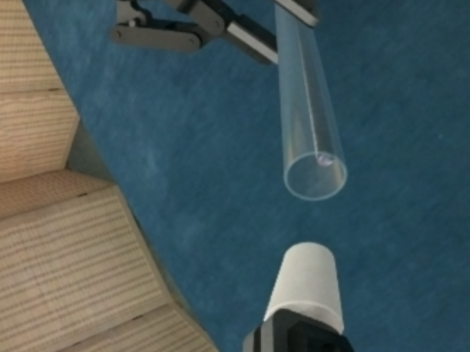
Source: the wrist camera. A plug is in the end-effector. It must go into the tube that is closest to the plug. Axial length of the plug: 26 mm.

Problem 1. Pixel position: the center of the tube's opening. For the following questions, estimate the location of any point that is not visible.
(315,177)

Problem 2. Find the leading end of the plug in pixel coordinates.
(309,259)

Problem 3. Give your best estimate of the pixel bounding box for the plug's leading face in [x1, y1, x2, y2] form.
[284, 240, 334, 277]

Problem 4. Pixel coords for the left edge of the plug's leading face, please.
(284,260)

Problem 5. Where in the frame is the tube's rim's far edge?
(317,198)

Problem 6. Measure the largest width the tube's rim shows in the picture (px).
56 px

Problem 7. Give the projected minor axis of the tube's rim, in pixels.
43 px

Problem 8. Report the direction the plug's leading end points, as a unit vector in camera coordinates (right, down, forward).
[0.15, -0.62, 0.77]

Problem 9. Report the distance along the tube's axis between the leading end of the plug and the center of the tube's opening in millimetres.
27 mm

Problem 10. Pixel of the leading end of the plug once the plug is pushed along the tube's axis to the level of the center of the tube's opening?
(304,198)

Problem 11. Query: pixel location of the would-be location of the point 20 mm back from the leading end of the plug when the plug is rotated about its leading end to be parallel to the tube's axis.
(313,315)

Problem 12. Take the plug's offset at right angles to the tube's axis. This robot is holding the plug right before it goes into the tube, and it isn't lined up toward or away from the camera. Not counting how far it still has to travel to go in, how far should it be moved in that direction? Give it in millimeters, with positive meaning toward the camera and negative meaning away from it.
+9 mm

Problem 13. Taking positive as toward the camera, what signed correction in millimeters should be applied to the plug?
+9 mm

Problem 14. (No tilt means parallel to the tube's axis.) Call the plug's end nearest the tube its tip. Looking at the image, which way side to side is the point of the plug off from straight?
Right

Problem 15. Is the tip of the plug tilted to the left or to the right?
The tip is tilted to the right.

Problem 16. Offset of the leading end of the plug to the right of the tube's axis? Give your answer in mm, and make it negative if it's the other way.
-5

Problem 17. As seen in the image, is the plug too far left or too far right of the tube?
Too far left

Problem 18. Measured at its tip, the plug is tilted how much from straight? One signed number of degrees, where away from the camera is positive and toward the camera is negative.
+6°

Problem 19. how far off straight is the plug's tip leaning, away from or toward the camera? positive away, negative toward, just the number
+6°
